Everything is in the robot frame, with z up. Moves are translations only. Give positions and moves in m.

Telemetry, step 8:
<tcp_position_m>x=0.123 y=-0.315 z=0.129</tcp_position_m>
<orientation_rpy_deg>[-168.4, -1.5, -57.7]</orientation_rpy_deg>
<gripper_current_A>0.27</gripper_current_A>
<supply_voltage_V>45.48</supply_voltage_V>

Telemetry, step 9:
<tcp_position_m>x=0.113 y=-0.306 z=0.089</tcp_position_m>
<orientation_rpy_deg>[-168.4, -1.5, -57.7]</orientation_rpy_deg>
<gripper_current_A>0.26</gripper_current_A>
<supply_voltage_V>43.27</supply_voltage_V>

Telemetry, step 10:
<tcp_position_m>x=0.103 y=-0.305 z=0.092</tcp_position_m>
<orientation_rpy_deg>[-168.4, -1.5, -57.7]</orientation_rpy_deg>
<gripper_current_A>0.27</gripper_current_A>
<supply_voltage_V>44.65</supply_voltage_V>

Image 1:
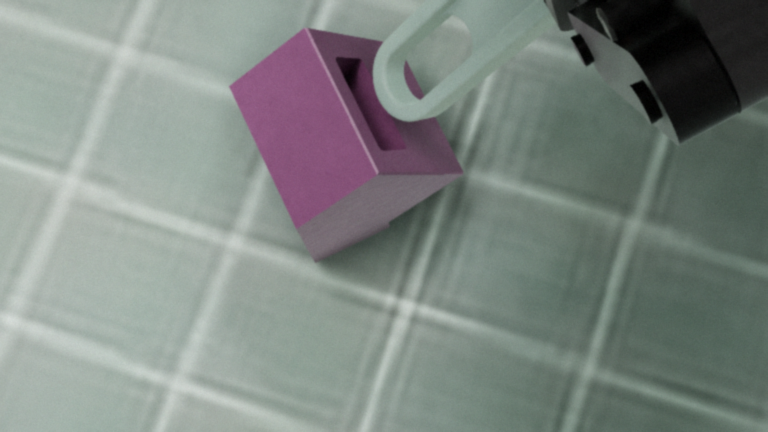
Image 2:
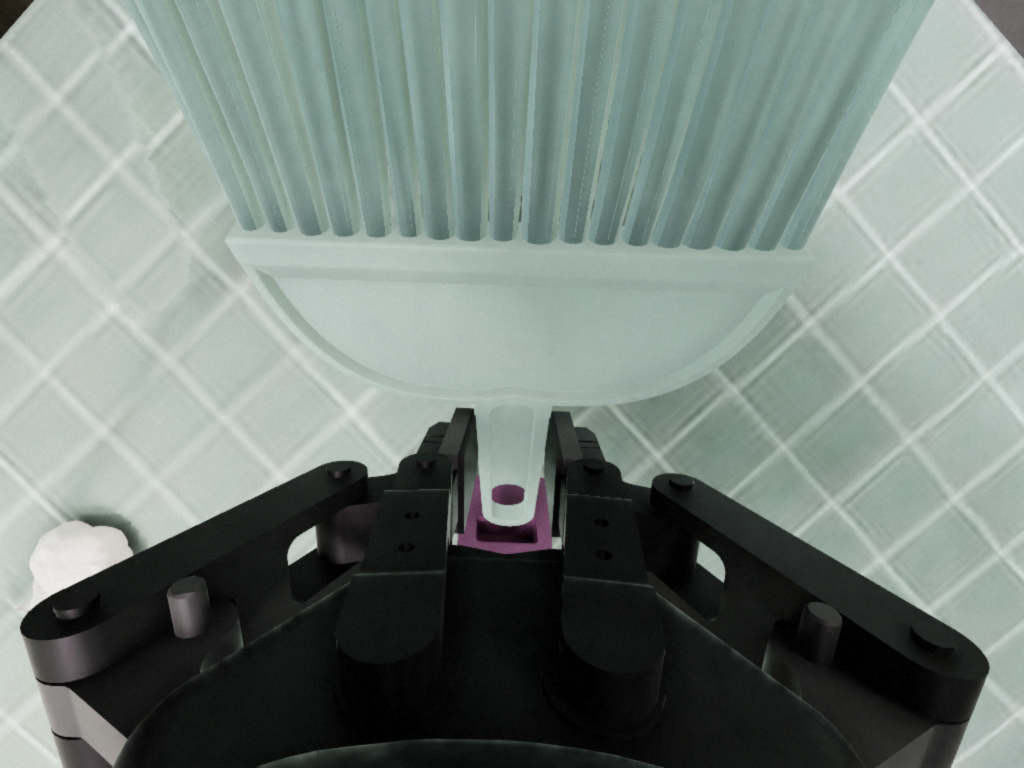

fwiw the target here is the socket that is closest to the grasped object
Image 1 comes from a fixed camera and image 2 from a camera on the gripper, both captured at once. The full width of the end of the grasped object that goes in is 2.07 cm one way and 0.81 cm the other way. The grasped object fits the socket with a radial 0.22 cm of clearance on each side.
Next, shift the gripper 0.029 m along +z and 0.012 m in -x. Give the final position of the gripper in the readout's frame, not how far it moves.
x=0.091 y=-0.305 z=0.121
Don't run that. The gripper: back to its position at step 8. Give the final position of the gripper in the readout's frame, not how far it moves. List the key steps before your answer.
Now at x=0.103 y=-0.305 z=0.092
Move by x=0.020 y=-0.010 z=0.037
x: 0.103 + 0.020 = 0.123
y: -0.305 - 0.010 = -0.315
z: 0.092 + 0.037 = 0.129
=> x=0.123 y=-0.315 z=0.129
